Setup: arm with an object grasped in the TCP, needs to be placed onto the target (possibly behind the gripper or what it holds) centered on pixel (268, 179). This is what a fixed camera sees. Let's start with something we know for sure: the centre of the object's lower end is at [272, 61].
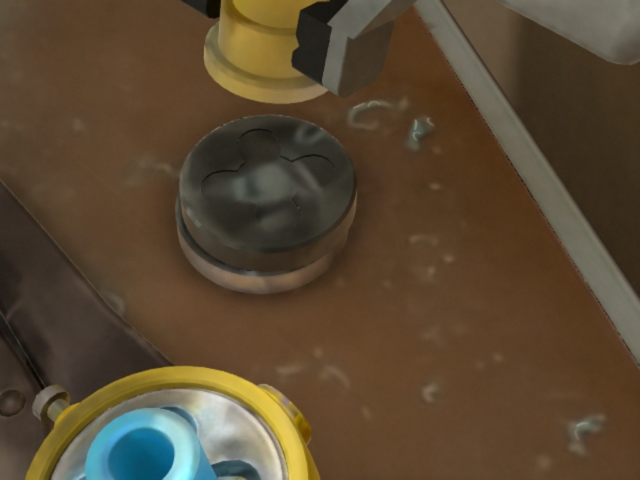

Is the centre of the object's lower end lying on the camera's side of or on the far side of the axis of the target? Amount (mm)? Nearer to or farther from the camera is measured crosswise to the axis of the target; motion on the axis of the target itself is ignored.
Camera's side, 7.1 mm
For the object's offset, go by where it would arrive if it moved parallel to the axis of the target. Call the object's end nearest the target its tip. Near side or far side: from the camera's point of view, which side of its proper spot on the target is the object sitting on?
Near side
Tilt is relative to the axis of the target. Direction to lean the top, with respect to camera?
Toward the camera.
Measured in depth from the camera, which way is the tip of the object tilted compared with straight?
Toward the camera
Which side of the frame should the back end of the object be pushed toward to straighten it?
Left
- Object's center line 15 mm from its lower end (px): [278, 10]
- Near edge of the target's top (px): [270, 251]
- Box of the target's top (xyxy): [178, 112, 356, 251]
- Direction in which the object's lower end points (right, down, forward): [-0.11, 0.73, 0.67]
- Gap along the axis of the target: 54.7 mm
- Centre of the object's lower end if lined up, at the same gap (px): [263, 41]
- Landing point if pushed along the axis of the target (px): [276, 199]
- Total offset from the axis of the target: 7.4 mm
